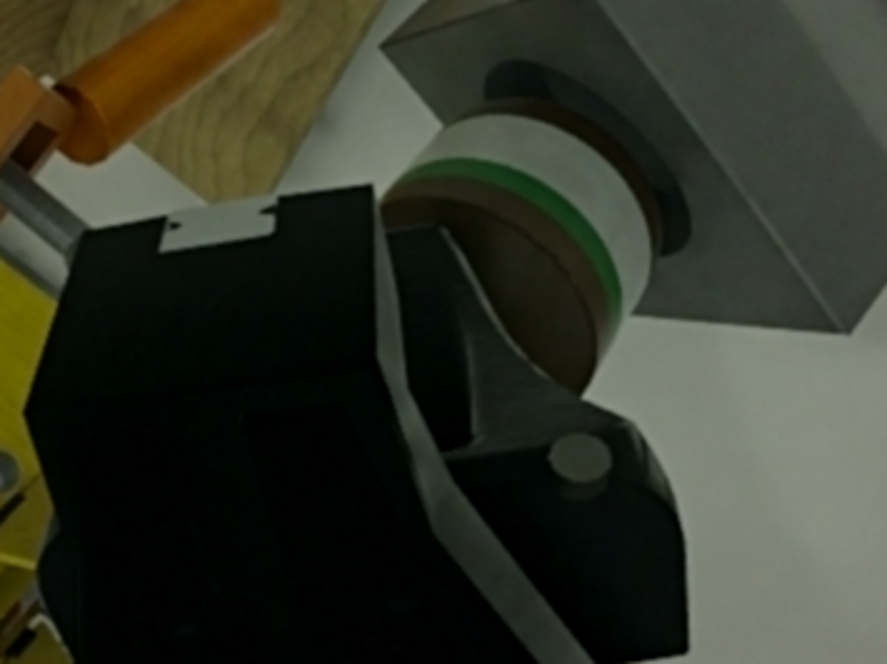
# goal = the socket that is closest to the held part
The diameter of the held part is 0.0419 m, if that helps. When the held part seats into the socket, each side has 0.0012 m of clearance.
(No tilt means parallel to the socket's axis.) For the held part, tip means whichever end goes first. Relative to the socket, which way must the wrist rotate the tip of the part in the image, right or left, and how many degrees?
Right, 5 degrees
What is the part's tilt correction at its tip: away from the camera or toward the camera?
The tip needs 28° toward the camera.
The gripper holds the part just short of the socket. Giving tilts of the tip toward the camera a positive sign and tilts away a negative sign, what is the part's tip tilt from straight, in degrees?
-28°
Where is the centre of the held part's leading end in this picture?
[544, 205]
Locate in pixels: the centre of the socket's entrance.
[584, 161]
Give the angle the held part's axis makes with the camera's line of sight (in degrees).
40
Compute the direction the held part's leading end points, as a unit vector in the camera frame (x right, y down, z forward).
[0.46, -0.52, 0.72]
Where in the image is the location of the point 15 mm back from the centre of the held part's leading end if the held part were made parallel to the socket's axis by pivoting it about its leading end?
[485, 268]
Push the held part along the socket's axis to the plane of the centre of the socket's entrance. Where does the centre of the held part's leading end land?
[585, 161]
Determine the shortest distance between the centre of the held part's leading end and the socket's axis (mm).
0
